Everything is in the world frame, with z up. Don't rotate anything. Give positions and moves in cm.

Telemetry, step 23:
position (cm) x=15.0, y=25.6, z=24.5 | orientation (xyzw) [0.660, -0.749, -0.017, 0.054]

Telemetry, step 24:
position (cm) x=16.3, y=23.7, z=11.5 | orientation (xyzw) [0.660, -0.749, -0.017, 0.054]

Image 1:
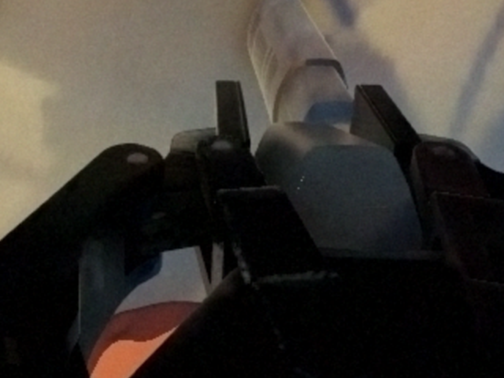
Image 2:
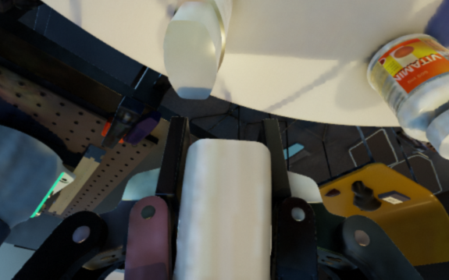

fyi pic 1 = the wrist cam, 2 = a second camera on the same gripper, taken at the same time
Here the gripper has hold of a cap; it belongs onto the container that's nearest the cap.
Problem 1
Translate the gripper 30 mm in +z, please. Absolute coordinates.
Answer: x=16.3, y=23.7, z=14.5
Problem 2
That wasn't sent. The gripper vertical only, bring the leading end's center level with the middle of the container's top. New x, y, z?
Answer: x=16.3, y=23.7, z=7.3
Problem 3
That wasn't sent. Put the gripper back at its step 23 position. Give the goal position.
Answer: x=15.0, y=25.6, z=24.5
